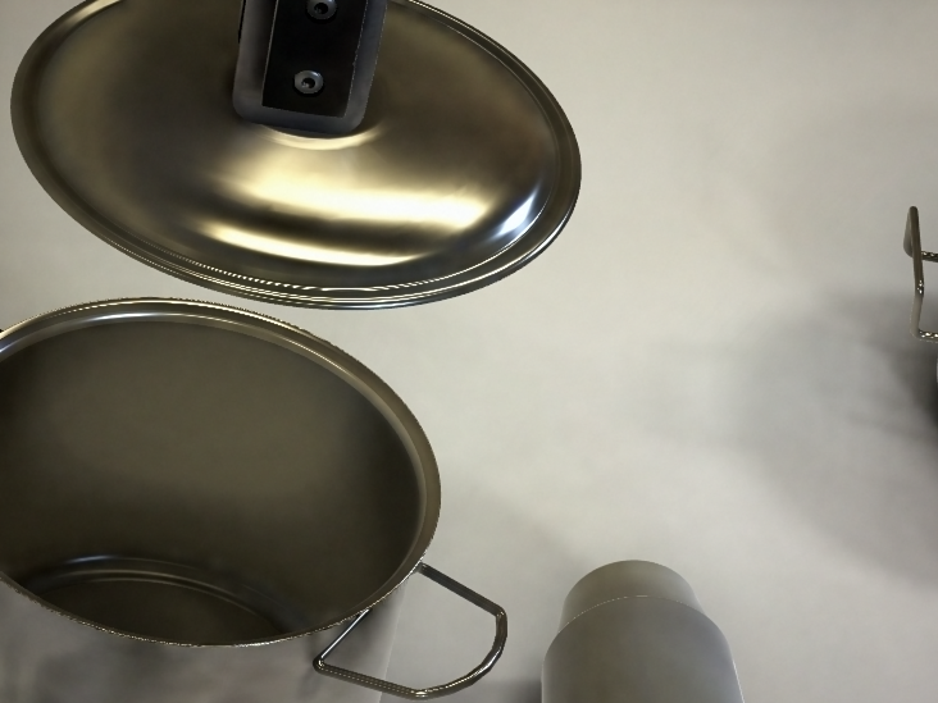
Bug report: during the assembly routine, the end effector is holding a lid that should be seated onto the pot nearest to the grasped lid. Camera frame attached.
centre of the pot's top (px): (185, 461)
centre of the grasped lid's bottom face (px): (299, 129)
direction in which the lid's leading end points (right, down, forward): [-0.18, 0.76, 0.62]
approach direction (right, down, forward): [-0.18, 0.76, 0.63]
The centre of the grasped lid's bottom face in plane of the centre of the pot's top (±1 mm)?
no
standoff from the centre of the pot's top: 75.2 mm
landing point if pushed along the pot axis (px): (240, 458)
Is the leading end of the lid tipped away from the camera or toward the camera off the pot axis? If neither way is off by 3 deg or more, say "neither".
neither
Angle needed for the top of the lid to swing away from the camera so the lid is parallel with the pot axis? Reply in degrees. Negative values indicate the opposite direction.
-0.4
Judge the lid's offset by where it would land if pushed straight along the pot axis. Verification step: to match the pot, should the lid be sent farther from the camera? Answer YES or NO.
NO
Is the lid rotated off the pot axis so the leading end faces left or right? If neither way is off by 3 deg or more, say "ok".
ok
